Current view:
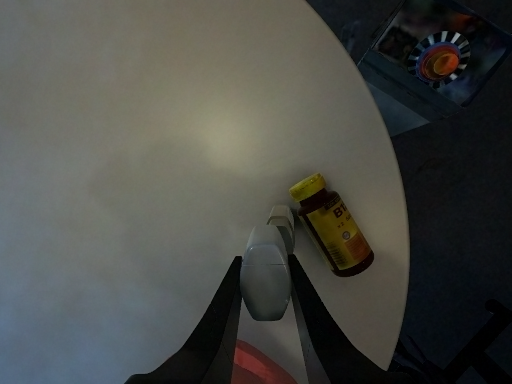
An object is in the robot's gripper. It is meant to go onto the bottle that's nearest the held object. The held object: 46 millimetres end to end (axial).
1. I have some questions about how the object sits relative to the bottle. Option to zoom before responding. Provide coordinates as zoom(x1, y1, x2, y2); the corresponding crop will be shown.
zoom(220, 200, 330, 310)
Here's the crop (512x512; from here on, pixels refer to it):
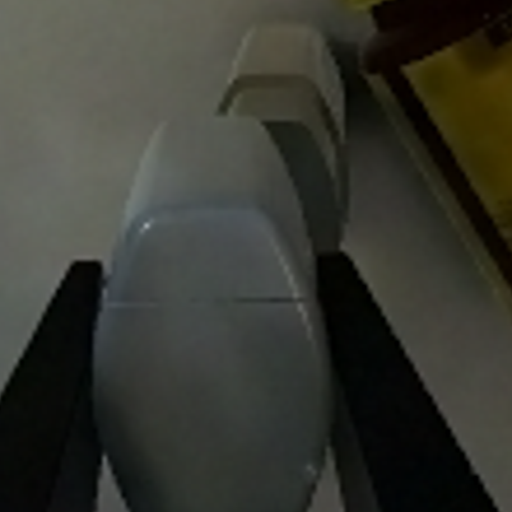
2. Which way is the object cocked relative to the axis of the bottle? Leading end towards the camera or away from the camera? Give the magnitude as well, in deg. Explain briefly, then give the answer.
If it were straight, the object would be seen about 21° from end-on
It's seen about 20° from end-on
Its back end leans 21 - 20 = 1° towards the camera, so its leading end points away from the camera
=> Away, 1°
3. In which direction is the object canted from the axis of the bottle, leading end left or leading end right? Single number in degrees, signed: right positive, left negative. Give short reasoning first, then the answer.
Leading end at (215, 254)
30 mm back along its center line: (213, 335)
If it were straight, that would be at (195, 336)
The difference has a component of 17.6 px right
At about 7.53 px/mm, that's 17.6 / 7.53 = 2.3 mm
Its back end leans asin(2.3 / 30) = 4° that way, so its leading end points left
=> -4
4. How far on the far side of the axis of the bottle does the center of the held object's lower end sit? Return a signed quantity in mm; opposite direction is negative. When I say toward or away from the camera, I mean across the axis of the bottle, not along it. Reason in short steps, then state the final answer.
Leading end at (215, 254), bottle at (271, 232)
Gap along the axis ≈ 19.5 mm
Pushed straight on, it lands at (225, 214)
Its miss has a component of 7.8 px towards the camera
Scale that way ≈ 5.45 px/mm
Offset = 7.8 / 5.45 = 1.4 mm
=> -1.4
